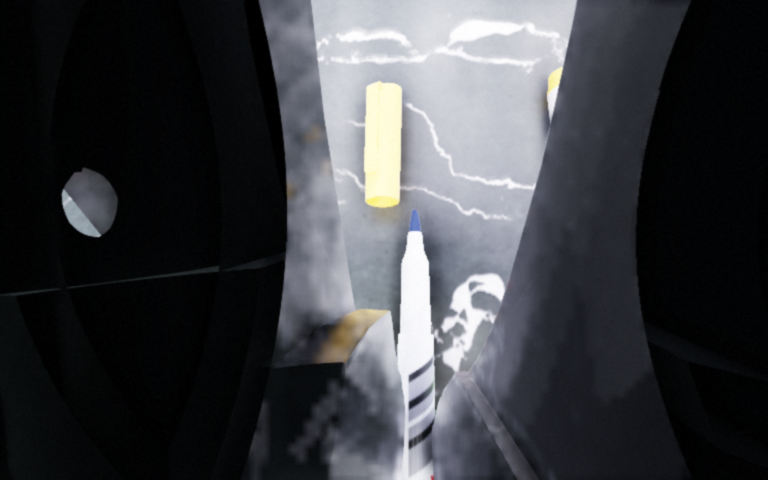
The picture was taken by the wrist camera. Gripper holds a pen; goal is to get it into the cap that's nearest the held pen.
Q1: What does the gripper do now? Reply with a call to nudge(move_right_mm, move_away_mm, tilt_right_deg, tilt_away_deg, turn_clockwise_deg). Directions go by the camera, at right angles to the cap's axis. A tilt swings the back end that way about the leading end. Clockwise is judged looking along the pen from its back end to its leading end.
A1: nudge(-10.2, 2.3, 0, 1, 0)
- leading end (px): (414, 209)
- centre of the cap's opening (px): (382, 202)
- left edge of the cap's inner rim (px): (367, 202)
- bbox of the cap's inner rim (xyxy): [367, 196, 396, 206]
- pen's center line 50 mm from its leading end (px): (415, 384)
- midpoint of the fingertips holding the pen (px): (416, 406)
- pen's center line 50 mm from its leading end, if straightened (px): (415, 383)
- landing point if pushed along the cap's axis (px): (414, 199)
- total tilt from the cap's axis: 1.1°
